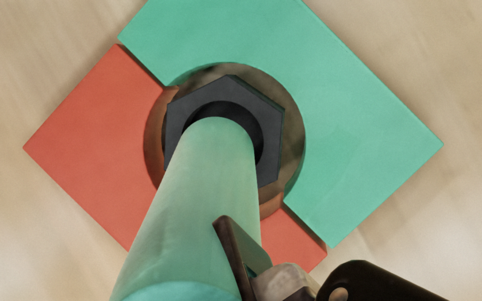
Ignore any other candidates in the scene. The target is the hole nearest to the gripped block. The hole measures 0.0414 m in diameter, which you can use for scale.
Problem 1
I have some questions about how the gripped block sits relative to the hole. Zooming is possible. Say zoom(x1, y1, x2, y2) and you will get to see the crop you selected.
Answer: zoom(60, 41, 320, 301)
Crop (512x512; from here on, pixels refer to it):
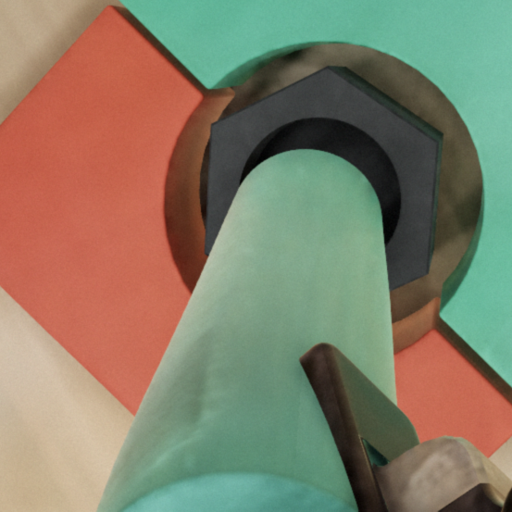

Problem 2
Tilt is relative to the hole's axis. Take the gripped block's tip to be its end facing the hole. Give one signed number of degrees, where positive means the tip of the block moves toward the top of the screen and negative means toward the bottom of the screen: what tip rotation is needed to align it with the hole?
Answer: -8

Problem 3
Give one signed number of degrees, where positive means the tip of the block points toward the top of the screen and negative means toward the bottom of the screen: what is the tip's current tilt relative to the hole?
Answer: 8

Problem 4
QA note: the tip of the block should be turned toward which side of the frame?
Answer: Right

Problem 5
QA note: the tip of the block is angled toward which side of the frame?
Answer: Left

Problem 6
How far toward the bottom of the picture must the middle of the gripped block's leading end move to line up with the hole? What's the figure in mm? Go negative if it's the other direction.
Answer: -5

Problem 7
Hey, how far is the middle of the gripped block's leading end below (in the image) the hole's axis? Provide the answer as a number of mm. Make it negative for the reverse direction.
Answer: 5

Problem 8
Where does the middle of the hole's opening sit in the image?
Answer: (319, 199)

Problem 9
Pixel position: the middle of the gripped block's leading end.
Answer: (306, 221)

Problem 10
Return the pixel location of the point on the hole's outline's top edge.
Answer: (318, 116)

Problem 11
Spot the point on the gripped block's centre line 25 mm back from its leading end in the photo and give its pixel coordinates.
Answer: (301, 252)

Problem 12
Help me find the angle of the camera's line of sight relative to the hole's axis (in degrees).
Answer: 11

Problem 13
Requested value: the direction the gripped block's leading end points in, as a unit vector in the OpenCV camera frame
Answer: [0.00, -0.28, 0.96]

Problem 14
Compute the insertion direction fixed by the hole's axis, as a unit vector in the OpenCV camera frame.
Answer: [0.11, -0.13, 0.98]

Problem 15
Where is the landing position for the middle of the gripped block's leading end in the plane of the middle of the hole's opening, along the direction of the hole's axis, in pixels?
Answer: (310, 217)
